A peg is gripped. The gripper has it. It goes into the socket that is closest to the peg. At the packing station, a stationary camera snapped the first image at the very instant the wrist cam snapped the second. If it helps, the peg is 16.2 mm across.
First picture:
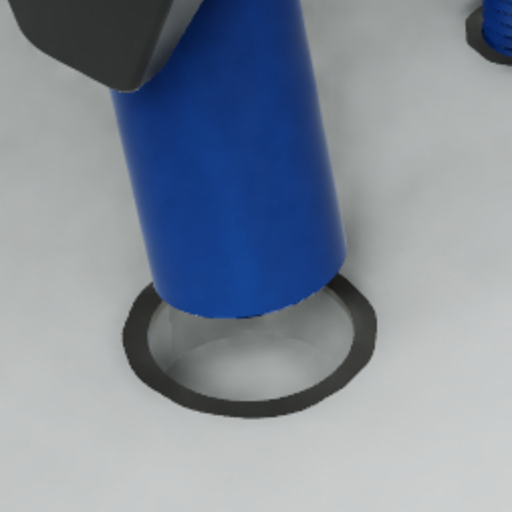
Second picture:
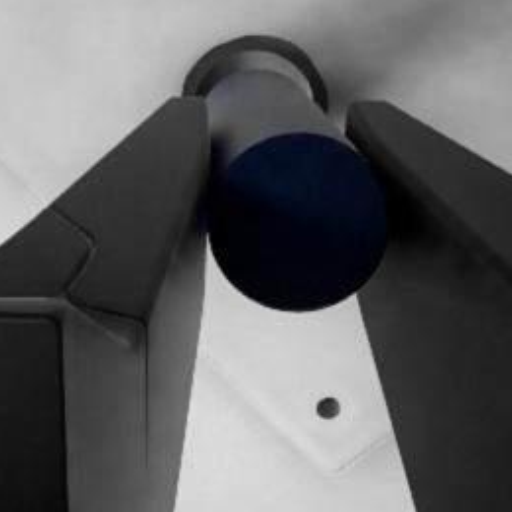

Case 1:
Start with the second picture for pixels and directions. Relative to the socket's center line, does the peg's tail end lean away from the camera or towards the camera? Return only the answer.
Towards
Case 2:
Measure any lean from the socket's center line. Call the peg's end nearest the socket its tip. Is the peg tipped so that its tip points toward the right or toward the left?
Its tip points toward the left.
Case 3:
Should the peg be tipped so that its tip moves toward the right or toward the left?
Its tip should move toward the right.
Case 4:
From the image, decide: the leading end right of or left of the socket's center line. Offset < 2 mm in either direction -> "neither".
neither
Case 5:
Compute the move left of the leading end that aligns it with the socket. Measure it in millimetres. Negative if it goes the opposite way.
0.0
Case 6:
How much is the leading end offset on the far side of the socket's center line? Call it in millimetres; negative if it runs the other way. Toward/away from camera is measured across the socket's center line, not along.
+0.2
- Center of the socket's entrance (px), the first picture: (250, 332)
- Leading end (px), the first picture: (250, 265)
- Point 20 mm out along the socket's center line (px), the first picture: (242, 140)
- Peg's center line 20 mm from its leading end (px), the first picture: (206, 55)
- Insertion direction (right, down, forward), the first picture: [0.03, 0.79, 0.61]
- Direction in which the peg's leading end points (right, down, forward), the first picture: [0.17, 0.84, 0.51]
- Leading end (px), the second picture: (257, 127)
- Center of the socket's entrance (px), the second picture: (253, 108)
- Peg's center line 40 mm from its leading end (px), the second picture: (288, 199)
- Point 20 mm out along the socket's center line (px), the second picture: (262, 162)
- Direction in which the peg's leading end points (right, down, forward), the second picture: [-0.02, -0.11, 0.99]
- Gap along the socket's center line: 7.1 mm
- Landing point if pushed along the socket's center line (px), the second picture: (254, 110)
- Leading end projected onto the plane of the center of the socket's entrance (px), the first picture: (253, 332)
